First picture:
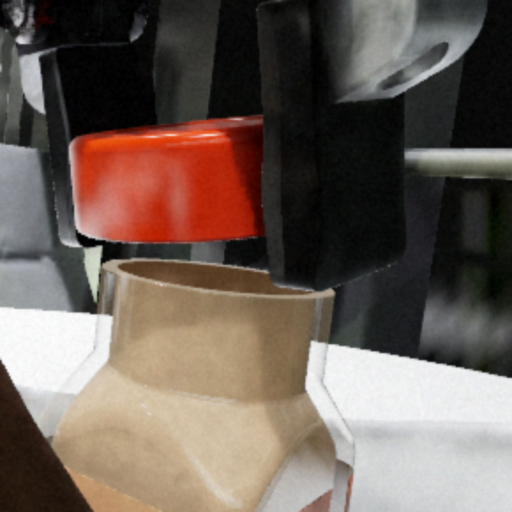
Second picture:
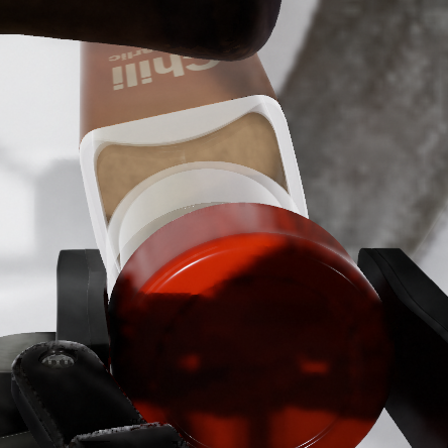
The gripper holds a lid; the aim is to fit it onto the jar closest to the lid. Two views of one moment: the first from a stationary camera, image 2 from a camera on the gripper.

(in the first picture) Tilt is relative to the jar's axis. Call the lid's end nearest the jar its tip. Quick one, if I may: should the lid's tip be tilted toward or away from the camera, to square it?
Toward

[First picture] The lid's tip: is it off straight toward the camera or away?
Away, by 7°.

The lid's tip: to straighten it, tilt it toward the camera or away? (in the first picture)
Toward, by 7°.

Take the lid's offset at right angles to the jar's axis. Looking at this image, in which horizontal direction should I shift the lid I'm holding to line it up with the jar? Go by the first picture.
To the right.

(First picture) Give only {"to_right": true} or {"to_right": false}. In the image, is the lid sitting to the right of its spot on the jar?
{"to_right": false}

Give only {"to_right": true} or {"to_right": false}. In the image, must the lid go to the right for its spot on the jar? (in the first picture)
{"to_right": true}

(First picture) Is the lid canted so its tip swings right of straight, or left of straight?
Right

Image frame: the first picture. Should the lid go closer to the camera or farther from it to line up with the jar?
Closer

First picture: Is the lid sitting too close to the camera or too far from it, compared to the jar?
Too far
